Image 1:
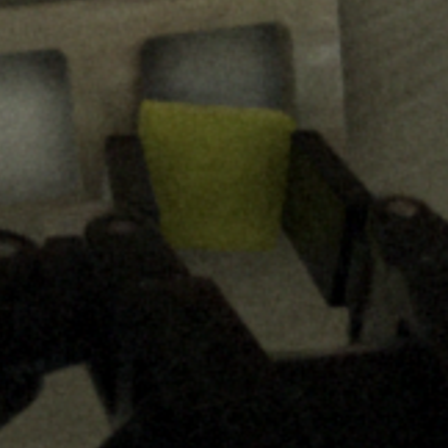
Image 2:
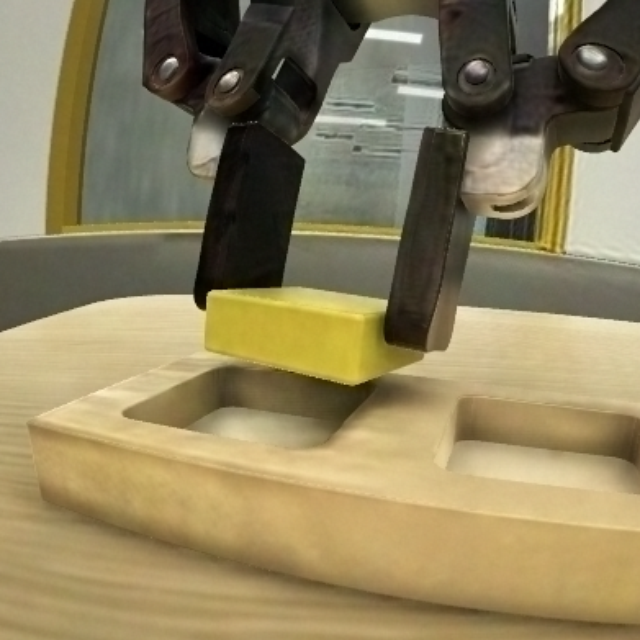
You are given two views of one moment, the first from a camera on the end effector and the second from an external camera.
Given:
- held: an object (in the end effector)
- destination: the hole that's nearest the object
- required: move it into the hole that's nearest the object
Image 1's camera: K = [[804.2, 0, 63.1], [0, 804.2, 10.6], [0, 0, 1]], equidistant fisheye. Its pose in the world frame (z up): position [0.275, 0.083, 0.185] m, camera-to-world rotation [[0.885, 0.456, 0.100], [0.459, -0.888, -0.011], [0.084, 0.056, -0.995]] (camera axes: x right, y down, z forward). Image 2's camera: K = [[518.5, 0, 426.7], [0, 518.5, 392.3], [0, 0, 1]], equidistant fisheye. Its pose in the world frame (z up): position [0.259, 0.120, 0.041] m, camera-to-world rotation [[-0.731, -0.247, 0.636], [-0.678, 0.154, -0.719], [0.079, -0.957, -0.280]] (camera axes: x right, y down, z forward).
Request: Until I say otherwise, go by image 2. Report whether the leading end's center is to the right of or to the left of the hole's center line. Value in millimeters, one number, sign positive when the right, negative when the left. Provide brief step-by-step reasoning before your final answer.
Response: Leading end at (317, 356), hole at (257, 397)
Gap along the axis ≈ 5.5 mm
Pushed straight in, it lands at (317, 384)
Its miss has a component of 60.1 px to the right
Scale that way ≈ 5.5 px/mm
Offset = 60.1 / 5.5 = 10.9 mm
Answer: 10.9
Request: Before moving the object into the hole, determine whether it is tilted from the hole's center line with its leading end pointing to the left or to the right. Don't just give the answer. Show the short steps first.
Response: Leading end at (317, 356)
10 mm back along its center line: (323, 302)
If it were straight, that would be at (319, 302)
The difference has a component of 3.4 px to the right
At about 5.46 px/mm, that's 3.4 / 5.46 = 0.6 mm
Its rear end leans asin(0.6 / 10) = 3° that way, so its leading end points to the left
Answer: left
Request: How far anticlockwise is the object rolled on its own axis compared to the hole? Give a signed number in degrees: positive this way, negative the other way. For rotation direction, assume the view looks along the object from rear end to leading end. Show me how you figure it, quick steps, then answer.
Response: Across its leading end, its midline runs from (252, 342) to (395, 372)
Matched to the hole, that would run from (243, 344) to (400, 369)
So it's rolled about 11° clockwise
Answer: -11
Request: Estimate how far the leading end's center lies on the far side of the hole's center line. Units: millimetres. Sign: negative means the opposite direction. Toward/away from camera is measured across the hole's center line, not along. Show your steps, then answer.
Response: Image 2: leading end at (317, 356), hole at (257, 397)
Image 1: leading end at (204, 170), hole at (222, 108)
Let g be the gap along the axis, d the offset away from image 2's camera, and s the offset to the right in image 2
s ≈ 10.9 mm
In image 2 it looks 7.4 mm out along the axis: 0.95 g + 0.3 d - 0.02 s = 7.4
In image 1 it looks 3.8 mm out along the axis: 0.33 g + 0.84 d - 0.44 s = 3.8
Solving: g = 5.5 mm, d = 8.1 mm
Answer: 8.1
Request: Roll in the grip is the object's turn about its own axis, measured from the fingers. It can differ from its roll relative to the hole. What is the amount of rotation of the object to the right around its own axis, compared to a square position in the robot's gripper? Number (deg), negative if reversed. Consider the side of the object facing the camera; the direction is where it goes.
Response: -6
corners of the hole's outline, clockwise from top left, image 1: (137, 37), (291, 19), (300, 173), (151, 197)
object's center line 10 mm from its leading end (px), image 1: (214, 184)
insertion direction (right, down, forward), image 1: [-0.08, -0.06, 0.99]
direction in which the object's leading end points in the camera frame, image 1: [-0.04, -0.10, 0.99]
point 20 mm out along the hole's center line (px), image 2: (257, 280)
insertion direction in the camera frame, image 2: [-0.08, 0.96, 0.28]
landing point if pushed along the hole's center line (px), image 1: (198, 164)
